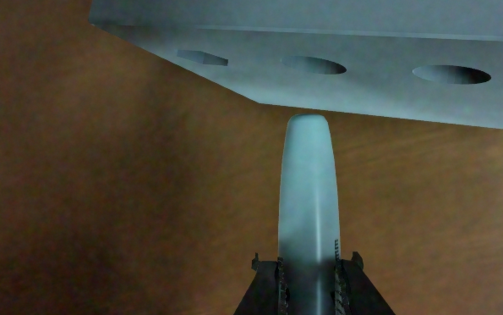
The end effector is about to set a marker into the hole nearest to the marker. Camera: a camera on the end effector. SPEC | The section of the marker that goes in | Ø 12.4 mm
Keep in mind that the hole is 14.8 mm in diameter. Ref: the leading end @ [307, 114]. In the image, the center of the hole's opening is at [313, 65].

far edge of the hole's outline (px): [312, 72]
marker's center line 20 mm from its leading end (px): [308, 215]
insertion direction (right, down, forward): [0.16, -0.98, 0.11]
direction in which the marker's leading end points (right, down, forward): [-0.01, -1.00, 0.07]
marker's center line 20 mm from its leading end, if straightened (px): [291, 215]
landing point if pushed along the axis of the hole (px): [316, 56]

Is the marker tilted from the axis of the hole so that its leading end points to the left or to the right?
left

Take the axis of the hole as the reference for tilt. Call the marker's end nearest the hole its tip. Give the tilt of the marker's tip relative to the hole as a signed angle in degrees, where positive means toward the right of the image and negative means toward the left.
-10°

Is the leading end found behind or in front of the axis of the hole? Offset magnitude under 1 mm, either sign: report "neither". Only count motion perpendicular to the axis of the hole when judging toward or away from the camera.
in front

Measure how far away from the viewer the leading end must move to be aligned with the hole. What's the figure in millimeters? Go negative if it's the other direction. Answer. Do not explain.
8.9

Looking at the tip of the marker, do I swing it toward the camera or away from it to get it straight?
Away
